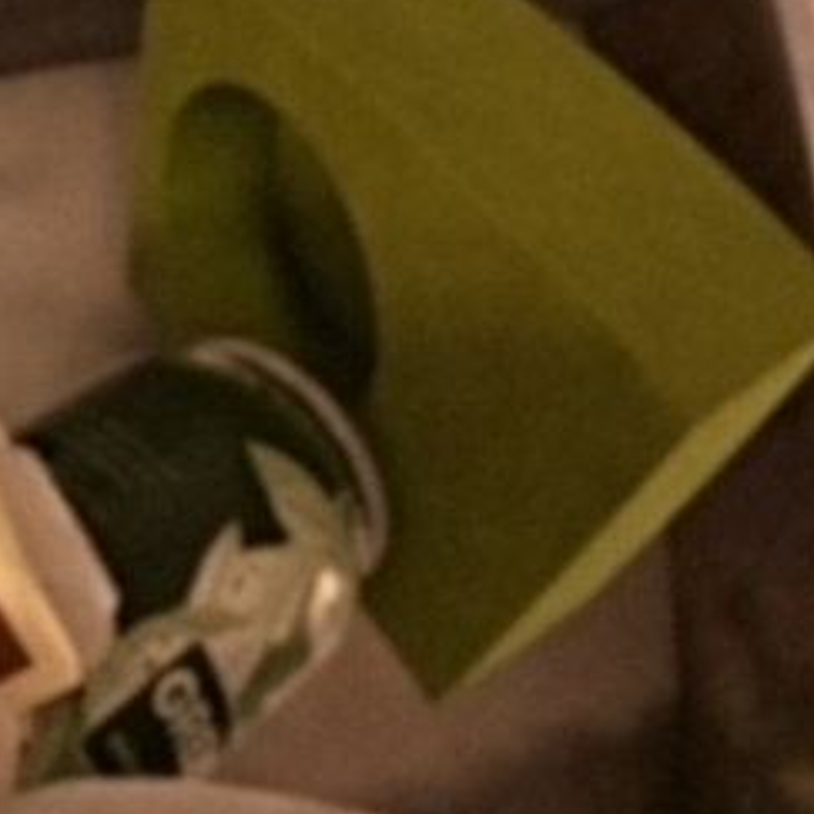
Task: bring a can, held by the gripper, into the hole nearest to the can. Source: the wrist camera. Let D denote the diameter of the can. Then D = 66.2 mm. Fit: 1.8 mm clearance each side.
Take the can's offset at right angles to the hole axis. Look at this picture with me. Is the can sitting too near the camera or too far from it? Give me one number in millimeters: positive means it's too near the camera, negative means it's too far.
-10.6 mm
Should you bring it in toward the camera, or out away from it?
In toward the camera
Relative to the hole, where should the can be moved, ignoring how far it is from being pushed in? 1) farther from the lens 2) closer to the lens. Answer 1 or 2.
2
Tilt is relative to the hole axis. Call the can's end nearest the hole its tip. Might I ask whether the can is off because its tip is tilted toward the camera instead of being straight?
No
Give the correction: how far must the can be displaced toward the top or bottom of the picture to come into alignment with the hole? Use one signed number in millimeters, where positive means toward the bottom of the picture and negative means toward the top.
-35.8 mm
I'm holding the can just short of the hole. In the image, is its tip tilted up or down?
Up
